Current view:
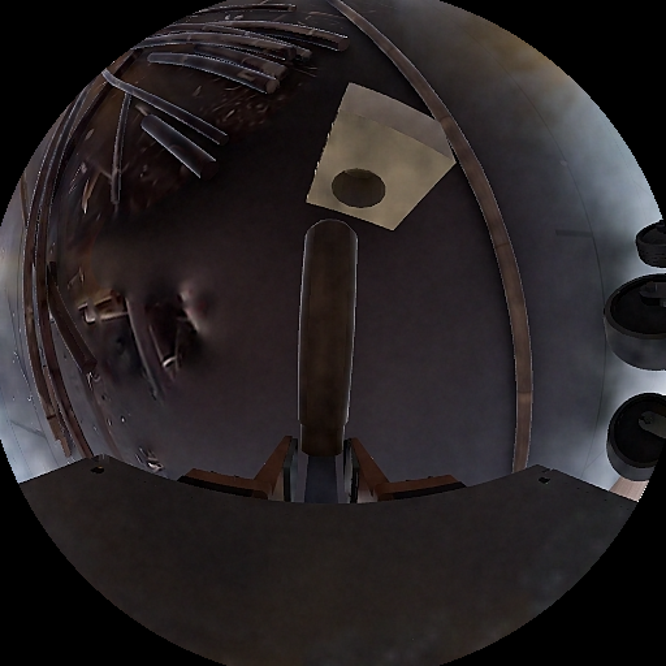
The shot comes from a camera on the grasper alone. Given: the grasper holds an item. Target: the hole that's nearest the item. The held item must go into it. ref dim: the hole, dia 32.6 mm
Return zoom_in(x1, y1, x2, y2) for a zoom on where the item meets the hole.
zoom_in(180, 140, 500, 460)
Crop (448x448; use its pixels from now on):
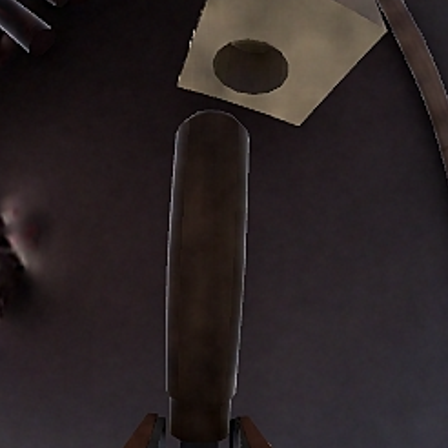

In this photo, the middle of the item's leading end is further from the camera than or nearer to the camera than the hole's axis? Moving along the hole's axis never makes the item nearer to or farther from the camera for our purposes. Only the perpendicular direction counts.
further

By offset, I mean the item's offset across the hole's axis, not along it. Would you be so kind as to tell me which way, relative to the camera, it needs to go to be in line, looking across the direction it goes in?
Toward the camera

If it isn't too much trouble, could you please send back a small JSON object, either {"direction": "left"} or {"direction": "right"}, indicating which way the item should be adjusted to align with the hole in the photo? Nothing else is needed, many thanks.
{"direction": "right"}

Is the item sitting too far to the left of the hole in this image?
Yes

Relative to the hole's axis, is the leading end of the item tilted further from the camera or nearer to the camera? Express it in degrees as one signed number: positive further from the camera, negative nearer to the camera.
-8

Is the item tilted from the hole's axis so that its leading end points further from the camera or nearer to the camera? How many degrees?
nearer, 8°

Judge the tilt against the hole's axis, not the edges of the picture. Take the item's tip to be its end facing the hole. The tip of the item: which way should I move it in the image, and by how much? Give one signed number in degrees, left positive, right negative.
-6°

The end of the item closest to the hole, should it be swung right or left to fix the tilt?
It should be swung right.
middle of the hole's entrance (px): (250, 68)
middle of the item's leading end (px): (213, 123)
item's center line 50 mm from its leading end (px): (207, 242)
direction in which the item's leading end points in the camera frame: [0.04, -0.99, 0.12]
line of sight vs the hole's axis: 41°
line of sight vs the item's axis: 58°
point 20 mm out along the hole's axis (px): (246, 100)
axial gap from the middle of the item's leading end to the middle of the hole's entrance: 25 mm
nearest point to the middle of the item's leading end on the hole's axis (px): (245, 110)
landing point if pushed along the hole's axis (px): (221, 82)
